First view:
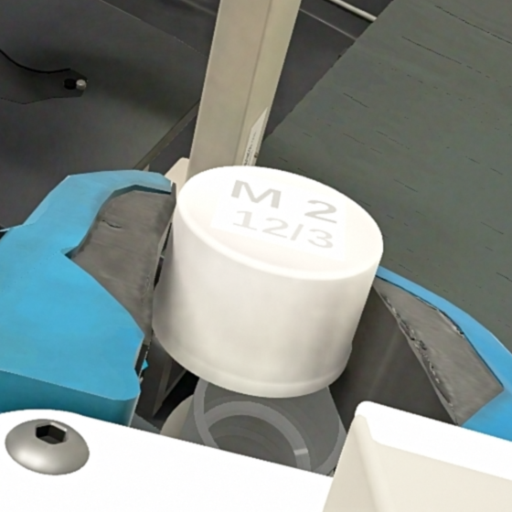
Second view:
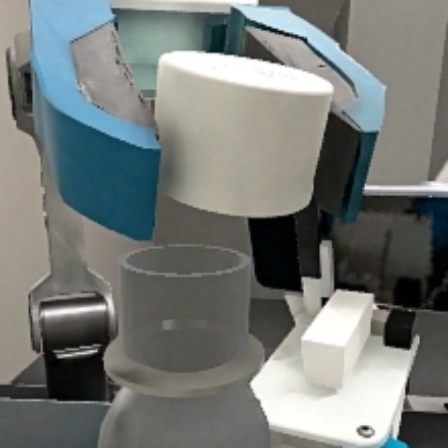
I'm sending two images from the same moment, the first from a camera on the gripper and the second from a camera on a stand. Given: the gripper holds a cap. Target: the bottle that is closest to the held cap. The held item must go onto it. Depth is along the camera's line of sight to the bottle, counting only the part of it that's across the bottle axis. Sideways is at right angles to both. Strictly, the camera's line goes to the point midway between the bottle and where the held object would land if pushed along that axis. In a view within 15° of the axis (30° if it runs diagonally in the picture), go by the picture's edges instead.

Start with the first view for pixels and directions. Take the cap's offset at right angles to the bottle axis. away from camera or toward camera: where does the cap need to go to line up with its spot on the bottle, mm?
toward camera, 3.0 mm
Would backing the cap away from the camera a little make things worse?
Yes
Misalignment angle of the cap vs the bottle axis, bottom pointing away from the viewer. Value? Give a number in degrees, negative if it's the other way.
-17
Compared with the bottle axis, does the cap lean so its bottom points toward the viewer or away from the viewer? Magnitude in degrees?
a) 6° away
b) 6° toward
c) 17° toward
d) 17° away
c
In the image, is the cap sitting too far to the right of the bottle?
No
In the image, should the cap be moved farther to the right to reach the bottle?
Yes
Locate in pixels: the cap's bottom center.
(250, 325)
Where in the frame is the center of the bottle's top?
(272, 411)
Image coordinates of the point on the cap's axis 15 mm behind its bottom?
(267, 265)
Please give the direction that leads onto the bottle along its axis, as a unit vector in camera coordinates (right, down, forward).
[-0.18, 0.66, 0.72]
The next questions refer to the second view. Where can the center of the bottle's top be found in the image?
(185, 258)
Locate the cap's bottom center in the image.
(230, 181)
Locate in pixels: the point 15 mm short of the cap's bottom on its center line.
(240, 121)
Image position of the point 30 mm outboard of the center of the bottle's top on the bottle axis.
(185, 142)
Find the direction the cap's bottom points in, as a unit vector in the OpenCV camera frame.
[-0.16, 0.85, 0.50]
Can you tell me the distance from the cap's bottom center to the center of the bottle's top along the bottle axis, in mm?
20.9 mm
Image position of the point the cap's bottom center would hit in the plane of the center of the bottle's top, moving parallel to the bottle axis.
(229, 261)
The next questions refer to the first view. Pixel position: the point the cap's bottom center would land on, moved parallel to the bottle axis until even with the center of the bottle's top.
(229, 378)
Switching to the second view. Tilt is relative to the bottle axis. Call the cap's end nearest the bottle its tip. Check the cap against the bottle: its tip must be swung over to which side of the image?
Right
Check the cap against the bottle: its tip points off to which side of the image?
Left
